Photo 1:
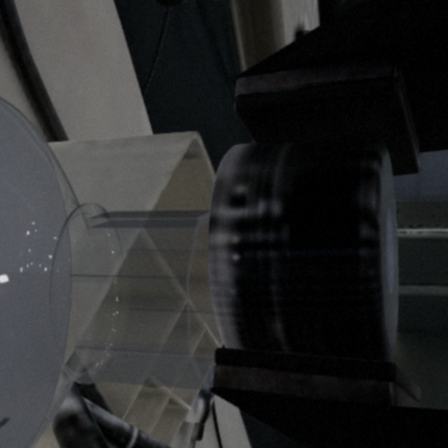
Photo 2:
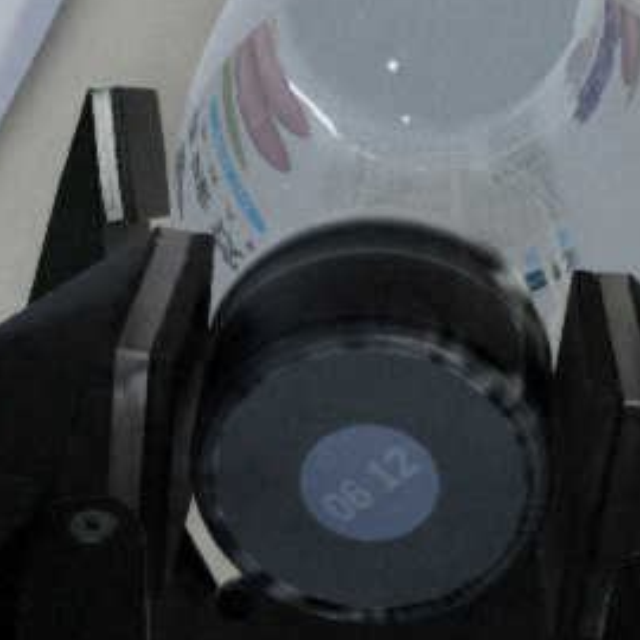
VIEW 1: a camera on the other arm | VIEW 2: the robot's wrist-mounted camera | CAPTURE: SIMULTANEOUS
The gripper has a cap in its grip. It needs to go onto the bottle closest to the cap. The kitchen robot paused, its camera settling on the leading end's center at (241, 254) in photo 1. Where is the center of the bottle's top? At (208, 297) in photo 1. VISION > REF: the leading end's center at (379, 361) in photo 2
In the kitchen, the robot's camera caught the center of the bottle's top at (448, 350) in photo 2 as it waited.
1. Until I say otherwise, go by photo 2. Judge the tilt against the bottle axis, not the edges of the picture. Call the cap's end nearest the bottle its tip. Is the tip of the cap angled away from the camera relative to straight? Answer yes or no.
no
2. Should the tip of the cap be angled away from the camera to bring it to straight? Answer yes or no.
yes
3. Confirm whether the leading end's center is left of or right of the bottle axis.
left
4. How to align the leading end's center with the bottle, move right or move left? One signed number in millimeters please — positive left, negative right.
-6.5
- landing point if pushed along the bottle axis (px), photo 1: (211, 254)
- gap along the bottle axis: 4.4 mm
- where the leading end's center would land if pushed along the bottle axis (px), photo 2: (380, 342)
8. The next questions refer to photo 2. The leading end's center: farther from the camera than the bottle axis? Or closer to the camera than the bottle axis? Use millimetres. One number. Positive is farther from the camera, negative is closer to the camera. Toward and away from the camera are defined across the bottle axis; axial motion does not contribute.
-0.7
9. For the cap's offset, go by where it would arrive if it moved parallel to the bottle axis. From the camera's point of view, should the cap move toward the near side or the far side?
Toward the far side.
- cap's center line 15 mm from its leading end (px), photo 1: (349, 252)
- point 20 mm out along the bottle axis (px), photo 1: (353, 301)
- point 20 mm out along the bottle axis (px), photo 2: (452, 446)
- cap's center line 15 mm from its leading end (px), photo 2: (372, 450)
